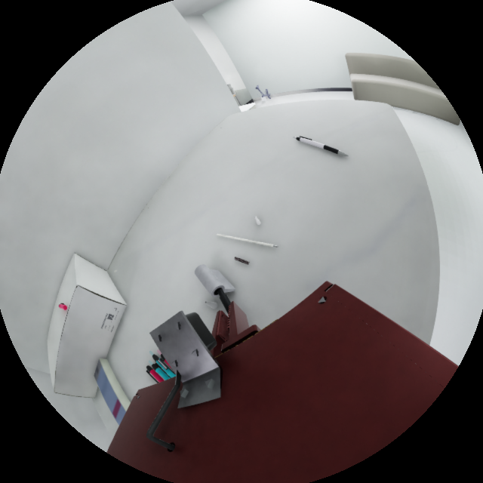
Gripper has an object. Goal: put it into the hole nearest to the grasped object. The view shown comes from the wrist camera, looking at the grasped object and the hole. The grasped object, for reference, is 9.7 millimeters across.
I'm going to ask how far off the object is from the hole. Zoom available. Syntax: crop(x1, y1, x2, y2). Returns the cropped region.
crop(170, 230, 270, 330)
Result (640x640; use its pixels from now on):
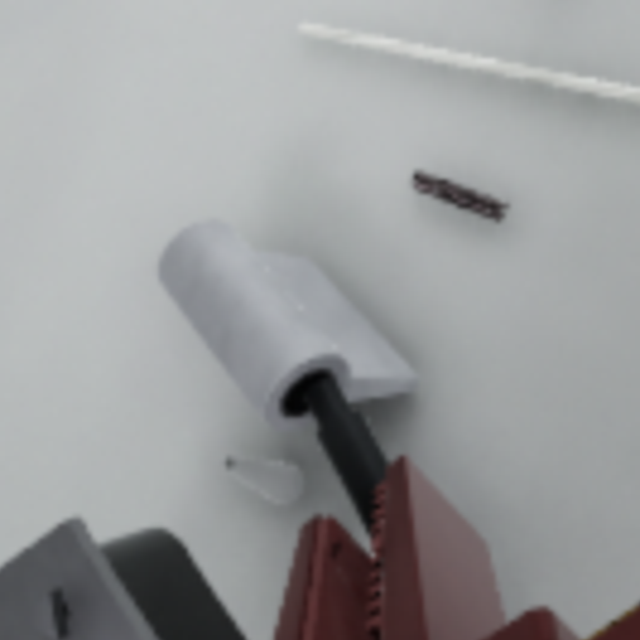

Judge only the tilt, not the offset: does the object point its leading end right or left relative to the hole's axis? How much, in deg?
right, 10°

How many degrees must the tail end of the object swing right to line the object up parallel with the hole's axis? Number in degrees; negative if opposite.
10
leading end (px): (321, 391)
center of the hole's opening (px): (307, 393)
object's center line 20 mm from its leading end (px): (367, 476)
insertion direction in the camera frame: [-0.62, -0.48, 0.63]
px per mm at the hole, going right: 5.4
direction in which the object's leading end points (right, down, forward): [-0.47, -0.57, 0.67]
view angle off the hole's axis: 57°
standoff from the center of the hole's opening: 1 mm
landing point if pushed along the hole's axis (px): (317, 386)
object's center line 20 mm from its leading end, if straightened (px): (384, 464)
